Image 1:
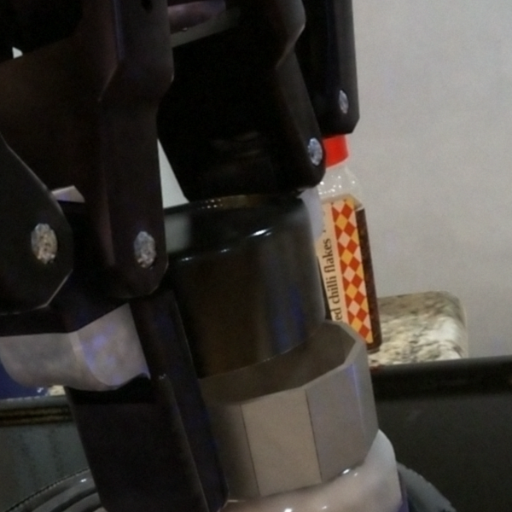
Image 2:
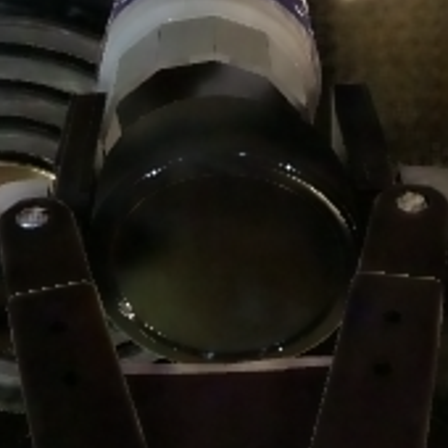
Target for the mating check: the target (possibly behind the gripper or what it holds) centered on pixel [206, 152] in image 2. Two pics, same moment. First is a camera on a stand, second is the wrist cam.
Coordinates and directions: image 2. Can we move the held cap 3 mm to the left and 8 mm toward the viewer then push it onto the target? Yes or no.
Yes. It's already straight, so go ahead.
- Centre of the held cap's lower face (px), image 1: (197, 338)
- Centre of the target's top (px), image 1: (249, 357)
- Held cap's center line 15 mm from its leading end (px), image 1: (180, 258)
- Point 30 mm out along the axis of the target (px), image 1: (214, 189)
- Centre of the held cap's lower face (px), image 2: (221, 203)
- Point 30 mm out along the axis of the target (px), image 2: (206, 252)
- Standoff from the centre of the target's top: 5 mm
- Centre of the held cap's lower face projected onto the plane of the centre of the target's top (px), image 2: (221, 190)
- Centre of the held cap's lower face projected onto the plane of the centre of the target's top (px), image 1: (203, 362)

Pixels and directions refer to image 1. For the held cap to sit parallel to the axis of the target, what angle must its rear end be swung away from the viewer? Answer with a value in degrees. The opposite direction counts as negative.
+1
